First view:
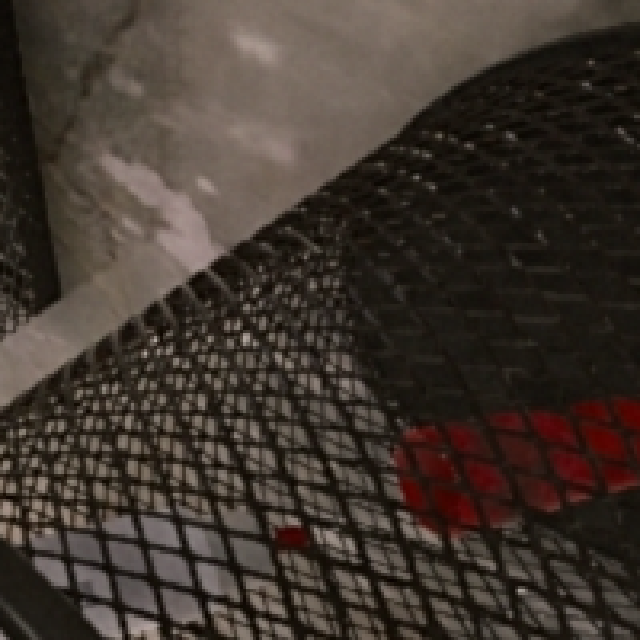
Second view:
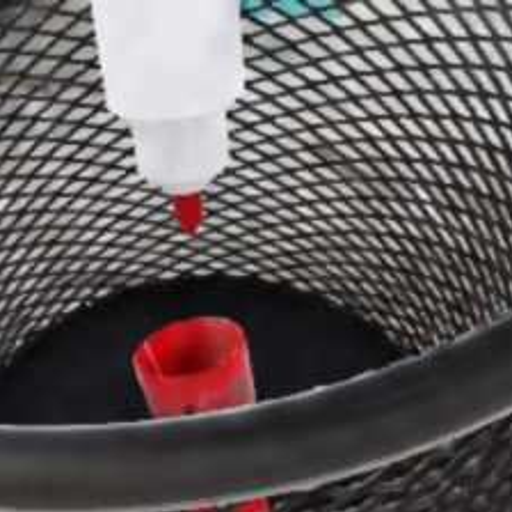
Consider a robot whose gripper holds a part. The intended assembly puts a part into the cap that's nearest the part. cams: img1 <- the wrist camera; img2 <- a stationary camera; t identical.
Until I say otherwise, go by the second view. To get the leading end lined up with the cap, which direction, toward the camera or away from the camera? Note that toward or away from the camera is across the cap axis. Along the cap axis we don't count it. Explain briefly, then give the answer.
The second view: leading end at (191, 234), cap at (188, 346)
The first view: leading end at (313, 532), cap at (425, 484)
Let g be the gap along the axis, d the offset away from the second view's camera, and s the offset to the right in the second view
s ≈ 3.6 mm
In the second view it looks 11.7 mm out along the axis: 0.86 g + 0.5 d - 0.01 s = 11.7
In the first view it looks 2.7 mm across the axis (down is positive): -0.97 d - 0.25 s = 2.7
Solving: g = 15.8 mm, d = -3.7 mm
So: Away

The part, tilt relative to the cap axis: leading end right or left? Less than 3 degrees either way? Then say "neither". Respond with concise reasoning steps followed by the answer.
Leading end at (191, 234)
10 mm back along its center line: (181, 144)
If it were straight, that would be at (169, 146)
The difference has a component of 11.6 px right
At about 9.74 px/mm, that's 11.6 / 9.74 = 1.2 mm
Its tail end leans asin(1.2 / 10) = 7° that way, so its leading end points left
So: Left

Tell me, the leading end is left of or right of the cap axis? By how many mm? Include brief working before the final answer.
Leading end at (191, 234), cap at (188, 346)
Gap along the axis ≈ 15.8 mm
Pushed straight in, it lands at (221, 354)
Its miss has a component of 29.8 px right
Scale that way ≈ 8.3 px/mm
Offset = 29.8 / 8.3 = 3.6 mm
So: Right, 3.6 mm
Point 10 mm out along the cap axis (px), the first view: (341, 503)
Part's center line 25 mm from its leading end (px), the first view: (112, 577)
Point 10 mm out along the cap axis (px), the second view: (168, 274)
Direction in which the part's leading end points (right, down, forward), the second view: [0.14, 0.77, 0.62]
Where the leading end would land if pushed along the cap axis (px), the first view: (452, 502)

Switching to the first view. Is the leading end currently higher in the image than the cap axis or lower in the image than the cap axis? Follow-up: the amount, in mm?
Lower, 2.8 mm

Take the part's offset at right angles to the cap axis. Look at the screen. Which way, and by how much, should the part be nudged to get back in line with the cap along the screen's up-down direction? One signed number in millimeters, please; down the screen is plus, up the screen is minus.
-2.8 mm
